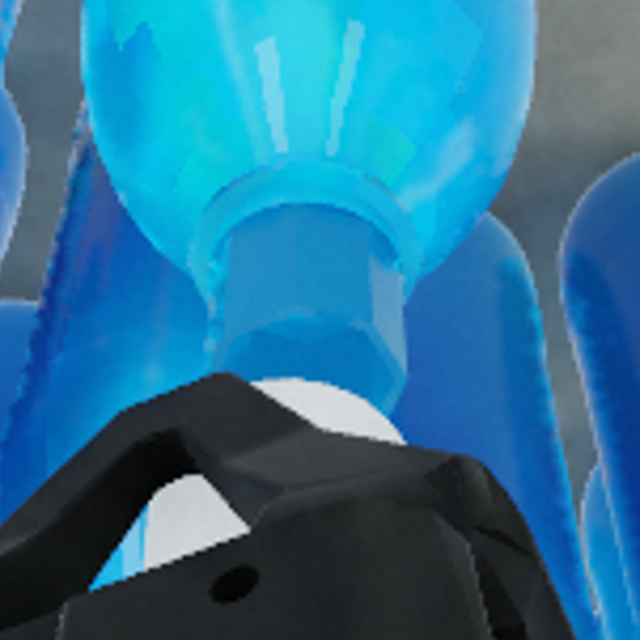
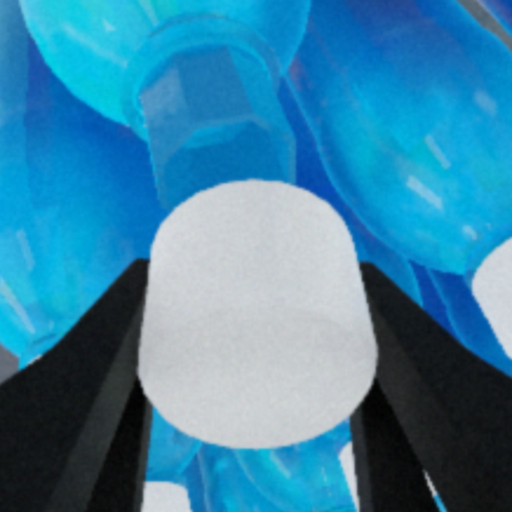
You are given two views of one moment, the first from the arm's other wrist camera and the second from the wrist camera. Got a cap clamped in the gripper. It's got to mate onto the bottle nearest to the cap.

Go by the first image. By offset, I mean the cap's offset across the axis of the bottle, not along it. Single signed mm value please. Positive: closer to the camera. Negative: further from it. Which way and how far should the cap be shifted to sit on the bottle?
1
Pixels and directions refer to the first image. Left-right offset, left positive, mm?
2 mm
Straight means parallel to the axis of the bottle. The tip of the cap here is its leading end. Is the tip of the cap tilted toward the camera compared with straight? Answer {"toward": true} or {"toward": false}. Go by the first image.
{"toward": false}
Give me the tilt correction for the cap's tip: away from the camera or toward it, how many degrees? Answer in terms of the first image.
Toward the camera, 14°
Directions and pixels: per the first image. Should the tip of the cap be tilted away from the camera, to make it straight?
No
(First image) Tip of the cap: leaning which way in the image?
Left
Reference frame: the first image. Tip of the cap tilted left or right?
Left
